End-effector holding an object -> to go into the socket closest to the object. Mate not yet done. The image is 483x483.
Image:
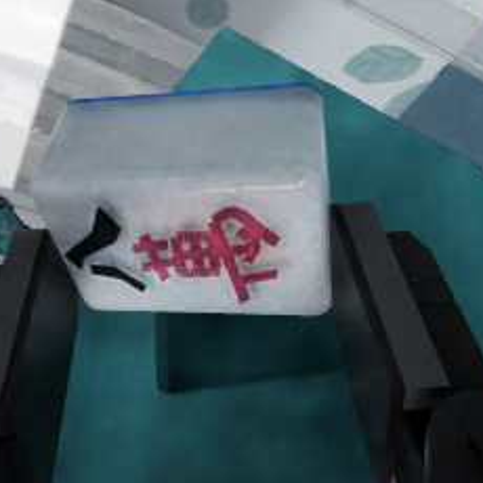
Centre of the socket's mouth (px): [277, 313]
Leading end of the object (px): [210, 267]
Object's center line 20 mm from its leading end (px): [189, 191]
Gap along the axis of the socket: 13.2 mm
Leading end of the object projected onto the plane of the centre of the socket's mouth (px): [222, 306]
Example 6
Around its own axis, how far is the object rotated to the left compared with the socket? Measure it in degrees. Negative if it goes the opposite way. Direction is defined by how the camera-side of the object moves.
12
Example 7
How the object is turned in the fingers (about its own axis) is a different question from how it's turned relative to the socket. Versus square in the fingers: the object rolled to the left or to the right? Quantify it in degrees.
11 deg left
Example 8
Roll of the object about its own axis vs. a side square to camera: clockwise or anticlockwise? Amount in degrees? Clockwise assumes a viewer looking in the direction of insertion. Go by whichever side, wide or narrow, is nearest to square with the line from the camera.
20 deg clockwise
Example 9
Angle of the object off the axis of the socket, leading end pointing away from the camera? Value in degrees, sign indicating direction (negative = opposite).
-2
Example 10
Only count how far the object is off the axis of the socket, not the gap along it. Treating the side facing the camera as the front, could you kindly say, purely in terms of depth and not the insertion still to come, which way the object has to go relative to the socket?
Toward the front
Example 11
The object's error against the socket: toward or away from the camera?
Away
